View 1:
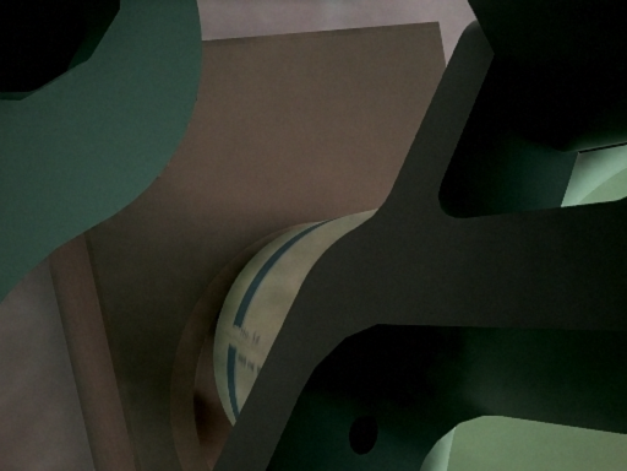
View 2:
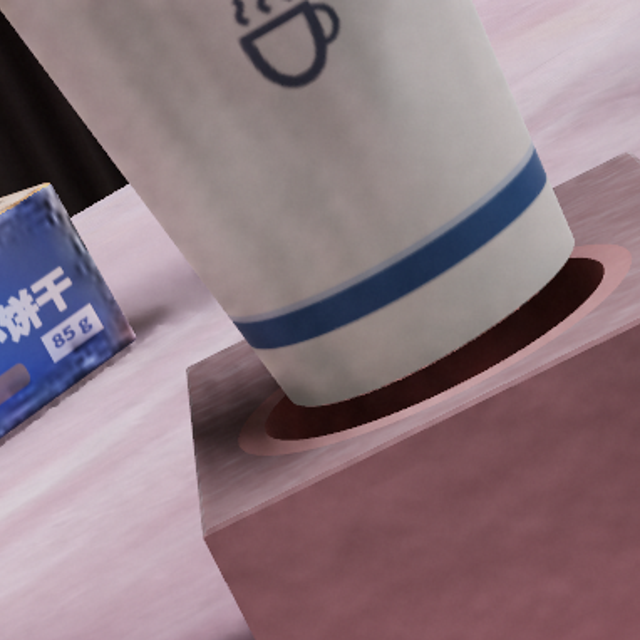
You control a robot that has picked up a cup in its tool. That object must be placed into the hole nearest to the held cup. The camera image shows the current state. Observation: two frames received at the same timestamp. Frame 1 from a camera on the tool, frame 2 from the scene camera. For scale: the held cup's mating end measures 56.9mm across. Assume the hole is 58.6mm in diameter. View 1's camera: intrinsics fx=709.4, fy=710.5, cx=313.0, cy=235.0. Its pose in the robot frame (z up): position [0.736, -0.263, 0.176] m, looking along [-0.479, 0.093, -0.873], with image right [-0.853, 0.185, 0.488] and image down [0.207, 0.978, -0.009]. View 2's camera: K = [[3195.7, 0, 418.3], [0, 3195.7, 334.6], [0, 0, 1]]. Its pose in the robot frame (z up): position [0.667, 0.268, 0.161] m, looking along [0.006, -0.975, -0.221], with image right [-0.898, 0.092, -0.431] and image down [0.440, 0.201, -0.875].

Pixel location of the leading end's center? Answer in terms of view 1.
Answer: (333, 346)

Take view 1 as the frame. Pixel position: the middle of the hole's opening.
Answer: (327, 384)

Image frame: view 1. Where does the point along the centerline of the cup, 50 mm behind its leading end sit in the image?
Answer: (495, 403)

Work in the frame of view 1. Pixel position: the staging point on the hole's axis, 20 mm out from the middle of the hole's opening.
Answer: (382, 403)

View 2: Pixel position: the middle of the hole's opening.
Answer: (433, 346)

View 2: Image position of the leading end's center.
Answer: (431, 318)

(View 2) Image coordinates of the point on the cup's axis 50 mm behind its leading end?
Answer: (275, 45)

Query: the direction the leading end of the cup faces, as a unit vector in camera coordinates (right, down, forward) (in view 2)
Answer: [0.48, 0.84, 0.24]

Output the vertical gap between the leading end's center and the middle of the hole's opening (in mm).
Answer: 2.4 mm

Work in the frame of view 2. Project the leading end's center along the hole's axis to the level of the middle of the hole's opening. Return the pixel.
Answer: (438, 331)

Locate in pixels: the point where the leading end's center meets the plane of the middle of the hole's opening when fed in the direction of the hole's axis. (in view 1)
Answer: (327, 344)

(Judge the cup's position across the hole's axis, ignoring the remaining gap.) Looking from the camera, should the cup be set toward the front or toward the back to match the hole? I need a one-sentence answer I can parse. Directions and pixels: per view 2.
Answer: It should be set toward the front.

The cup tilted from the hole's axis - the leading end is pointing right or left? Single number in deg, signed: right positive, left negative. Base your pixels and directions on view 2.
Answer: 3.6

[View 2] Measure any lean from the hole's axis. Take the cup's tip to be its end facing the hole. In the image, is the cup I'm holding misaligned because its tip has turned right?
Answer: Yes

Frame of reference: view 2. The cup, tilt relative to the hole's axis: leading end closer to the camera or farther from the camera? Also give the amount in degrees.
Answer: farther, 1.1°

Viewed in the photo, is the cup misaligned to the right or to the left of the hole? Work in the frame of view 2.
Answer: Right

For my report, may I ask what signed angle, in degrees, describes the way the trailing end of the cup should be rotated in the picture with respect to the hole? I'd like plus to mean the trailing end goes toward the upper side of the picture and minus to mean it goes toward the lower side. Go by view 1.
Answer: +2.8°

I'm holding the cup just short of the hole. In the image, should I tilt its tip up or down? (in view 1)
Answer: Down
